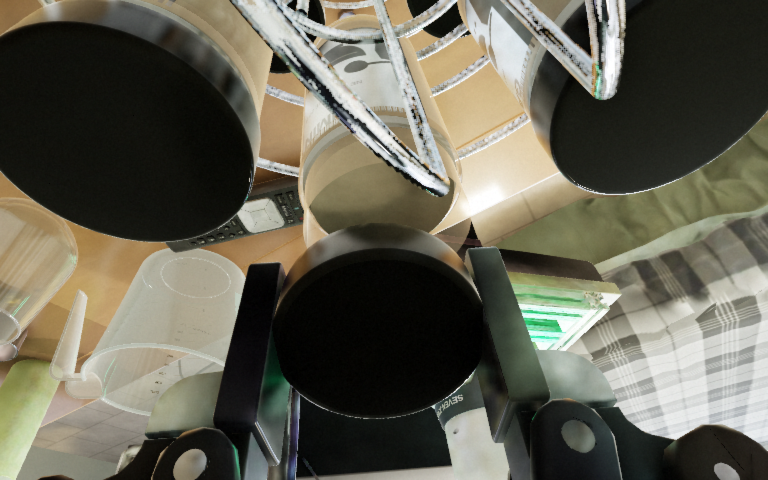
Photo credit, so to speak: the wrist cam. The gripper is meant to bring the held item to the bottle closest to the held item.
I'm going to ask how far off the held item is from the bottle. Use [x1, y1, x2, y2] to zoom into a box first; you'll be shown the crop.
[150, 90, 520, 460]
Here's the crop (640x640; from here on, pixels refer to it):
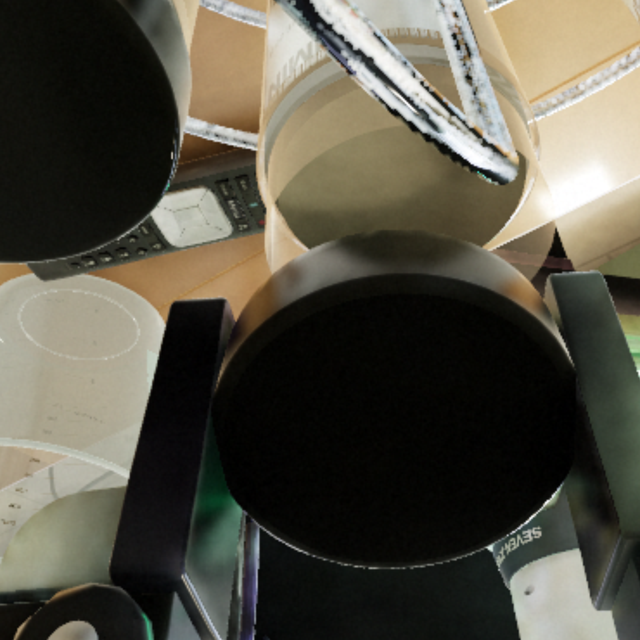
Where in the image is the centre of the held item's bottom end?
(395, 380)
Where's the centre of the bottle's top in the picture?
(403, 190)
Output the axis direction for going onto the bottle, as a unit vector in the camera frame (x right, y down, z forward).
[-0.10, -0.71, 0.70]
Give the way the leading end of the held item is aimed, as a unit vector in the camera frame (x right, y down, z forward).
[-0.06, -0.46, 0.89]
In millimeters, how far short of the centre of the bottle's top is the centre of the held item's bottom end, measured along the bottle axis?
25.1 mm
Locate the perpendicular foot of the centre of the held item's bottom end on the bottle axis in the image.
(424, 321)
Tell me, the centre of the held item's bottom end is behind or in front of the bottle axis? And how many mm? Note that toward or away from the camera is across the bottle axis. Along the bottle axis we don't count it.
11.6 mm behind
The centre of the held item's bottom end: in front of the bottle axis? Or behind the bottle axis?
behind
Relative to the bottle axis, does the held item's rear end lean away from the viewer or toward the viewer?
toward
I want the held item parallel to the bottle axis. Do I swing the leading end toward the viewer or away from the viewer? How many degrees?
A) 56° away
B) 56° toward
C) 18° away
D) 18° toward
D
